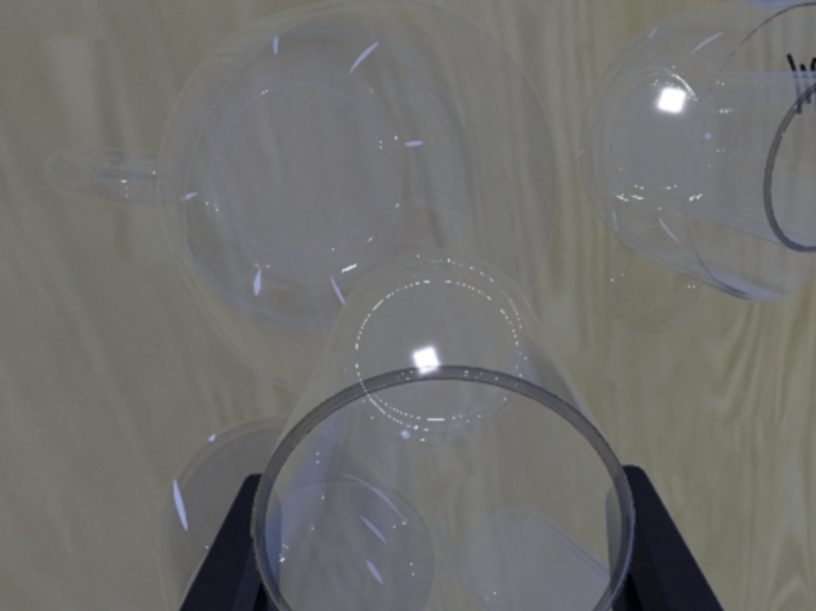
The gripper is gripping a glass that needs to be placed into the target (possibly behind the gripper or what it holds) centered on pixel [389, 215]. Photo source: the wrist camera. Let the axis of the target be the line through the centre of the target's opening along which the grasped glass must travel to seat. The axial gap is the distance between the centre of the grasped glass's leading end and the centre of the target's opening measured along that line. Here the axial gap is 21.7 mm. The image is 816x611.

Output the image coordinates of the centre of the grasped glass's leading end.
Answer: [436, 344]
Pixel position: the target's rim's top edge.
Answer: [385, 2]
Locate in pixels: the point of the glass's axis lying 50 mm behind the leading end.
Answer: [439, 448]
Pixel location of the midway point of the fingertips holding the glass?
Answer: [441, 485]
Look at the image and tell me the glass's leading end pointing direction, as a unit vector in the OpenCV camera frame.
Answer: [0.00, -0.34, 0.94]
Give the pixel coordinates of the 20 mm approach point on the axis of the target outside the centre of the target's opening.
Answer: [424, 233]
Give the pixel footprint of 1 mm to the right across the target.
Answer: 3.8
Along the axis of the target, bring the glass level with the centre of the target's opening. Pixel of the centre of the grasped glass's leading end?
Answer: [398, 315]
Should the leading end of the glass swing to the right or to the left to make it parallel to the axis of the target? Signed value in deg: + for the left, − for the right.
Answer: 26
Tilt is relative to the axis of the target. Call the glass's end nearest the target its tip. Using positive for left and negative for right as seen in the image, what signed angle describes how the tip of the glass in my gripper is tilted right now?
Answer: -26°
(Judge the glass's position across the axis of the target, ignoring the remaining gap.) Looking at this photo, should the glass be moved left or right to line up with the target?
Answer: It should be moved left.
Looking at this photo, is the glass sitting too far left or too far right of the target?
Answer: It's sitting too far right.
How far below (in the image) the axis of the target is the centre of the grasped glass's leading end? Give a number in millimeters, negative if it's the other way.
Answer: 26.4
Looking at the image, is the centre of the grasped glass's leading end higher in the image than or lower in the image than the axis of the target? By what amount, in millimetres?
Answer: Lower, 26.4 mm
